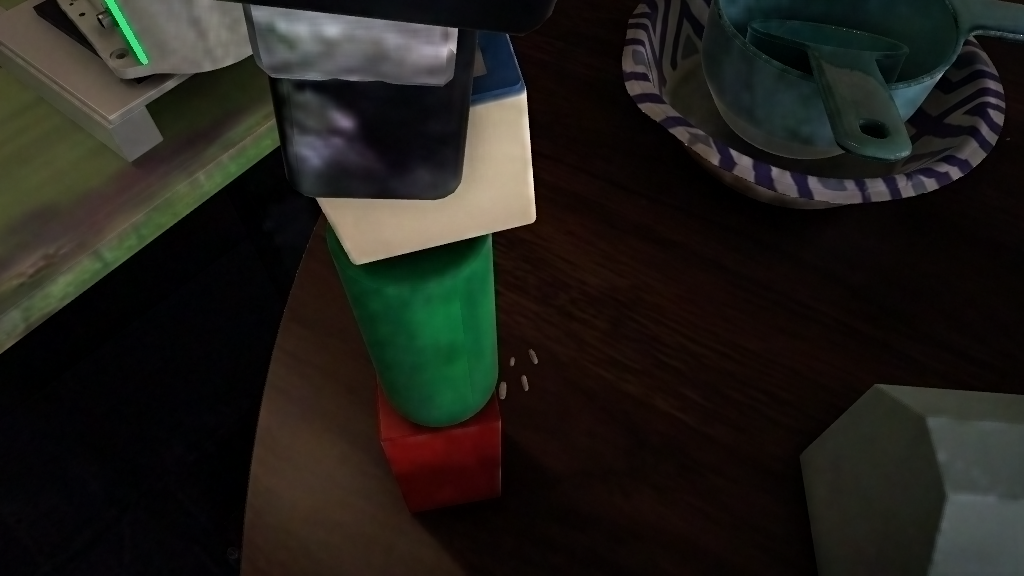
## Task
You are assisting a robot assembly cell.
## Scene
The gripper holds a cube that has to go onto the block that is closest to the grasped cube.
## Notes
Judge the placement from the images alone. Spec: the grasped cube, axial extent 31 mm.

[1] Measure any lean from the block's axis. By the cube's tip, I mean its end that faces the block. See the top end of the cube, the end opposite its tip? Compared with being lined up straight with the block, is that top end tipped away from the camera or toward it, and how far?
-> Toward the camera, 5 degrees.

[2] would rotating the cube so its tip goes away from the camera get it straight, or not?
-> no

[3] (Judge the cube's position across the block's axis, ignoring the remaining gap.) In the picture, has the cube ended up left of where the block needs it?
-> No

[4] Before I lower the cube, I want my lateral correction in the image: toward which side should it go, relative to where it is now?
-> The left.

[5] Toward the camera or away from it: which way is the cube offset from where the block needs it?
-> Away

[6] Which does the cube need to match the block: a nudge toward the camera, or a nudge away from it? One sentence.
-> It needs a nudge toward the camera.

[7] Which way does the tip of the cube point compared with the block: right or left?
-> Right

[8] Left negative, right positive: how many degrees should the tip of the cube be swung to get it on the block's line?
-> -6°

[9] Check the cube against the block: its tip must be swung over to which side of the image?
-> Left
